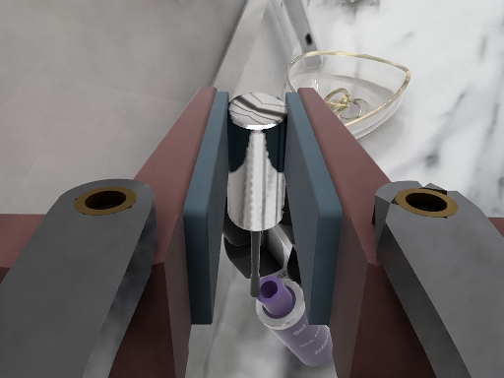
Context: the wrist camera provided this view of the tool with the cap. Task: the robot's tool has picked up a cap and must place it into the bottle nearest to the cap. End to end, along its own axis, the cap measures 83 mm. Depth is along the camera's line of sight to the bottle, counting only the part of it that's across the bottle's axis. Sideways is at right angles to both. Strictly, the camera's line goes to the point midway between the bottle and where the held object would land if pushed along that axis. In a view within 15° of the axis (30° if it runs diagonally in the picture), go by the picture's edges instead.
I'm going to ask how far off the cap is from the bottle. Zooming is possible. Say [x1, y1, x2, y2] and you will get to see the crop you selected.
[180, 230, 300, 350]
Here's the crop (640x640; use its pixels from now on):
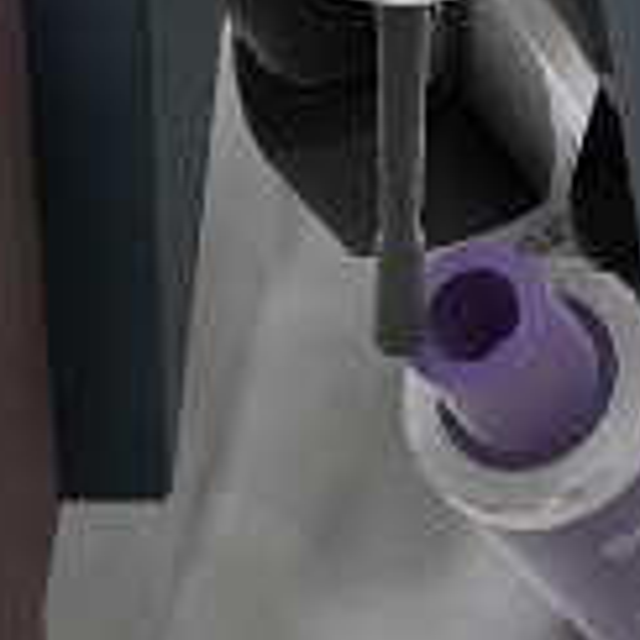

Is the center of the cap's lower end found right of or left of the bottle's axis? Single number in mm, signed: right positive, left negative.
-4.6

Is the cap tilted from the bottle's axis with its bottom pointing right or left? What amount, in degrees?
Left, 20 degrees

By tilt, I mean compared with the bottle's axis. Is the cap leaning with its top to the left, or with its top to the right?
Top to the right

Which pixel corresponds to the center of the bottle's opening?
[472, 314]

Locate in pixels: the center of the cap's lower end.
[399, 332]

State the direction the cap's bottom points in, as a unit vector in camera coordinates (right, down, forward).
[0.00, 0.68, 0.73]

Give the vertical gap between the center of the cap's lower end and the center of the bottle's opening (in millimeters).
2.5 mm

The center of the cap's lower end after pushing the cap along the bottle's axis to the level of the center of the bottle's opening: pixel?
[413, 347]

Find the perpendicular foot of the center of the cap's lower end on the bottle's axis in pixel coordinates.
[459, 299]

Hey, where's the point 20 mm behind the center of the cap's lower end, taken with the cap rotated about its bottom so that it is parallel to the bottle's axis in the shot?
[278, 199]

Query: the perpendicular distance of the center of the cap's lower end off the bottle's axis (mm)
4.8 mm
